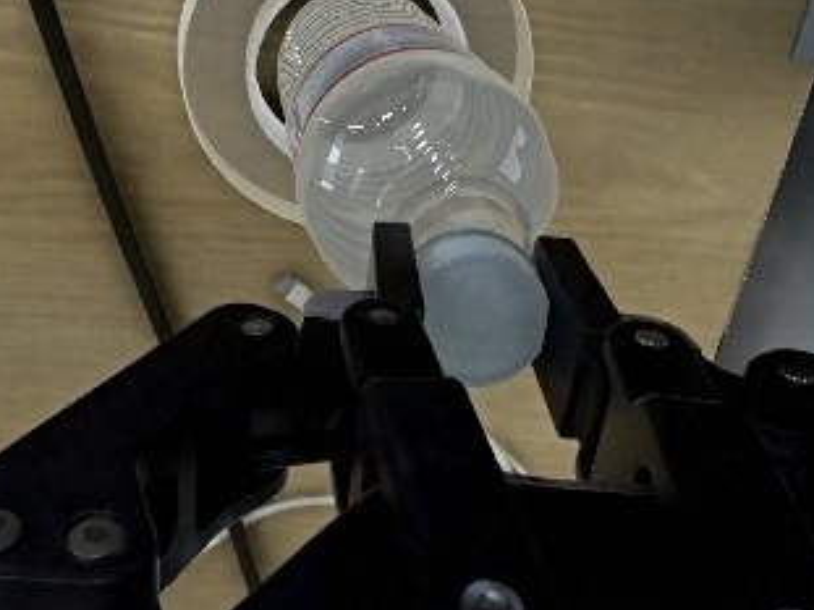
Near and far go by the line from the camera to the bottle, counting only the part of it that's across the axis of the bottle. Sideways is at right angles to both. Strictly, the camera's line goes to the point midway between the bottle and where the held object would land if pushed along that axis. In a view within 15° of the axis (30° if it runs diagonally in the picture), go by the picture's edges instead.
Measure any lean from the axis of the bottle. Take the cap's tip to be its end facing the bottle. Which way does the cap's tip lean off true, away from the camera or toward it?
Away
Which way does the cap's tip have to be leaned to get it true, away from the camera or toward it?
Toward
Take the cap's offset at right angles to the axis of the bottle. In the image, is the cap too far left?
Yes
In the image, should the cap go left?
No
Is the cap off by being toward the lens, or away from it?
Away from the lens, 2.4 mm.
